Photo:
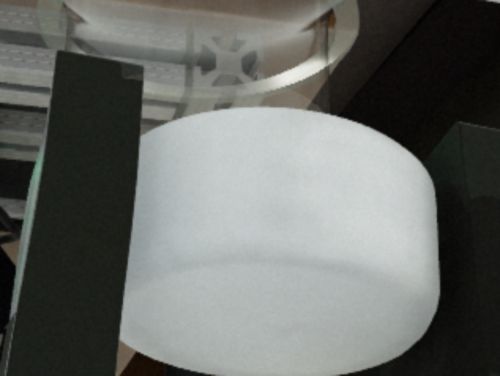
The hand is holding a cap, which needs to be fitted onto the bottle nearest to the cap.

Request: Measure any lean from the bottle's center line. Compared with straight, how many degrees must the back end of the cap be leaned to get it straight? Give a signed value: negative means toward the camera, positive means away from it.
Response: +8.5°
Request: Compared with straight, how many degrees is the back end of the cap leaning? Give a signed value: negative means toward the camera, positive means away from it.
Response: -8.5°
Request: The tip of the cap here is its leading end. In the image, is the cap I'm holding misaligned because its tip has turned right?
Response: Yes
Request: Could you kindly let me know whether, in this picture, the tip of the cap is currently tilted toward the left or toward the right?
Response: The tip is tilted toward the right.
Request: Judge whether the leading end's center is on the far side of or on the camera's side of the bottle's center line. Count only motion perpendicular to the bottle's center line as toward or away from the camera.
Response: far side
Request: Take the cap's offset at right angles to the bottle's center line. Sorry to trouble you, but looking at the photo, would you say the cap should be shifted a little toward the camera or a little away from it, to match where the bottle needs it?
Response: toward
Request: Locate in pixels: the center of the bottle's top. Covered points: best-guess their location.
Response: [194, 136]
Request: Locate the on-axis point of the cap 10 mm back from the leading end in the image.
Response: [263, 307]
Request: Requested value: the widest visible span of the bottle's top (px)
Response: 274 px
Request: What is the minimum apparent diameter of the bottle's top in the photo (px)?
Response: 118 px
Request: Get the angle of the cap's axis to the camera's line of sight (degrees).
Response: 59.8 degrees
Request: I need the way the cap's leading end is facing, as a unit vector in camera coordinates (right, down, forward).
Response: [0.06, -0.84, 0.54]
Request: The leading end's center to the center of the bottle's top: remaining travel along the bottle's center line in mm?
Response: 3.4 mm
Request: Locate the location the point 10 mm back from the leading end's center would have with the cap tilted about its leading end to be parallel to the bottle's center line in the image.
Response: [266, 313]
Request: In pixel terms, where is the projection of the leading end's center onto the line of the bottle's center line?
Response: [193, 174]
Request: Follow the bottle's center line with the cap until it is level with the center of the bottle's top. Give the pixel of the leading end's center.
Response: [265, 163]
